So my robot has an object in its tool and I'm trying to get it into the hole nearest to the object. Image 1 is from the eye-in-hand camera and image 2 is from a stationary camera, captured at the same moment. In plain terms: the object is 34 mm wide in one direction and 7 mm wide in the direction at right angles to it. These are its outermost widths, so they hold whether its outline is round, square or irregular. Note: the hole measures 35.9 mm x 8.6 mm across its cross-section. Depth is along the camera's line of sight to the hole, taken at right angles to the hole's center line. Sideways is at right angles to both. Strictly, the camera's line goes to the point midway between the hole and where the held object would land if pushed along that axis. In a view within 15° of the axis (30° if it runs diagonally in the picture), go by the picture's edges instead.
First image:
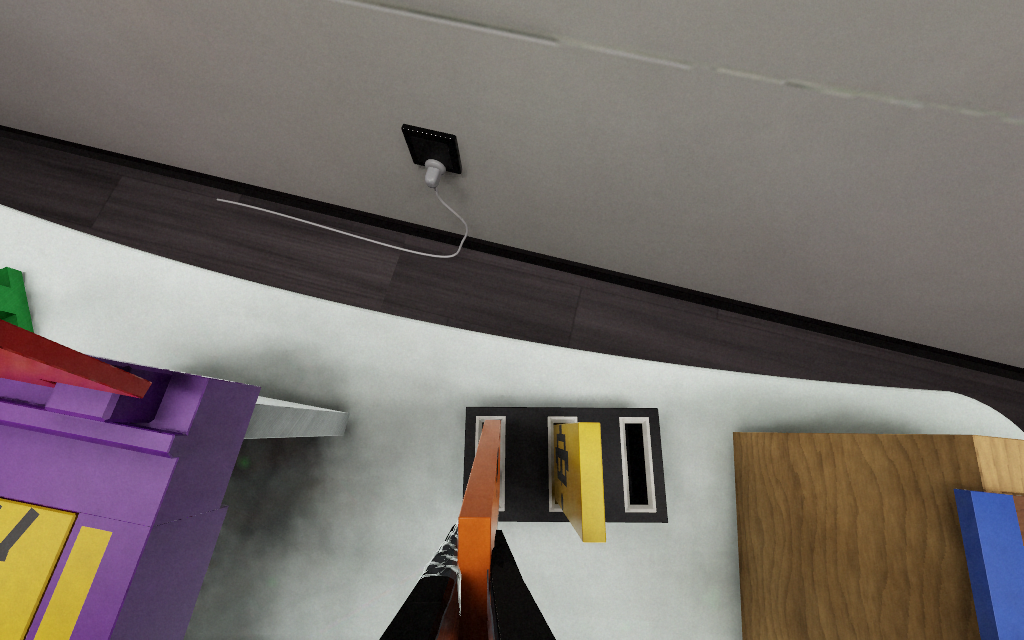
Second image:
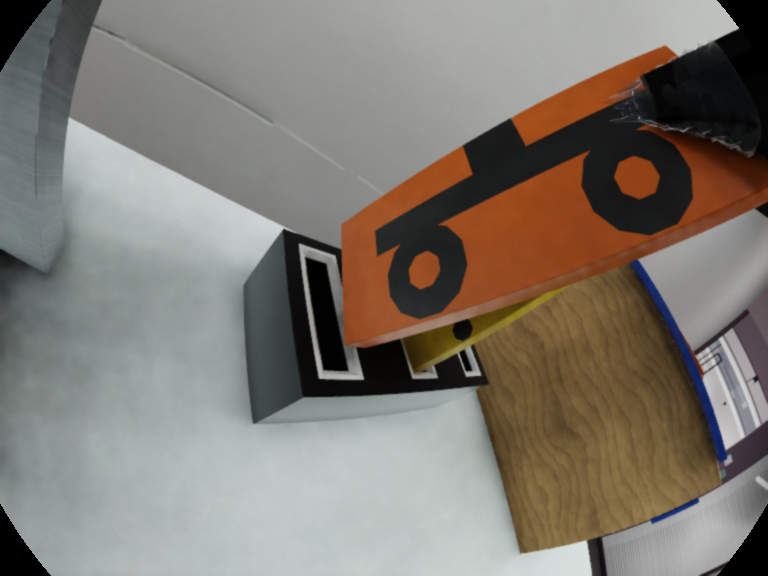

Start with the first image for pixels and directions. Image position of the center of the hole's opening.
(489, 462)

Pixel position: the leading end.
(492, 458)

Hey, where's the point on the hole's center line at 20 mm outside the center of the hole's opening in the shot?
(487, 465)

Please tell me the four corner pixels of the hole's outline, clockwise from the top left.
(479, 419), (502, 420), (500, 506), (477, 506)

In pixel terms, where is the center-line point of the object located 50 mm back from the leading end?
(485, 509)

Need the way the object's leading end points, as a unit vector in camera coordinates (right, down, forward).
[-0.01, 0.03, 1.00]

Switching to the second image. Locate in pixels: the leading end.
(351, 282)

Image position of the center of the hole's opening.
(327, 307)

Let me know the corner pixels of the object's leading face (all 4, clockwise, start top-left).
(340, 223), (358, 232), (365, 348), (343, 345)

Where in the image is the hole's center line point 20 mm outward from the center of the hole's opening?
(376, 265)

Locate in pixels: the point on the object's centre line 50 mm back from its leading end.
(537, 192)

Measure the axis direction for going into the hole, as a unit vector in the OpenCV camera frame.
[-0.67, 0.53, 0.52]

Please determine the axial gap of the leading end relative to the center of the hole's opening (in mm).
9.6 mm

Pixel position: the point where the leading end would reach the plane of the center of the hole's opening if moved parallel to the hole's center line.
(330, 301)

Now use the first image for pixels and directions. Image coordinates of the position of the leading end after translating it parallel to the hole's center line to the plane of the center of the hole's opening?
(493, 457)

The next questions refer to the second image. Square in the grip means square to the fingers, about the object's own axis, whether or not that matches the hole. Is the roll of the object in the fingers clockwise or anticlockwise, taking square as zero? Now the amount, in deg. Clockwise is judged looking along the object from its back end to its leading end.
clockwise, 1°

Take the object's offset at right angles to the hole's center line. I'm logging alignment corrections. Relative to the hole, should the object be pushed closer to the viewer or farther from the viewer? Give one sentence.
It should be pushed closer to the viewer.

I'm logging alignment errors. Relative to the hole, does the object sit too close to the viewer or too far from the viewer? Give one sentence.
It sits too far from the viewer.

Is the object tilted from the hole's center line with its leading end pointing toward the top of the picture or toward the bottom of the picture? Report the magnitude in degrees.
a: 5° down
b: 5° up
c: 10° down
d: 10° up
d

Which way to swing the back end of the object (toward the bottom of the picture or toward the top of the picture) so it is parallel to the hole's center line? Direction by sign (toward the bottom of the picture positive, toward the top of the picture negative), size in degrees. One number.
-10

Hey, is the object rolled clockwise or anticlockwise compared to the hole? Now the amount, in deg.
0°

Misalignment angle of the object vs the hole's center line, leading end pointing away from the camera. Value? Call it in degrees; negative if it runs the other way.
9

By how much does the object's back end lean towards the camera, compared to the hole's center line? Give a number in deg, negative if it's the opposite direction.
9

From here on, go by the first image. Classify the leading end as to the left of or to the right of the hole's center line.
right

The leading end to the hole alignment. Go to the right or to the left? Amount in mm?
left, 1.5 mm
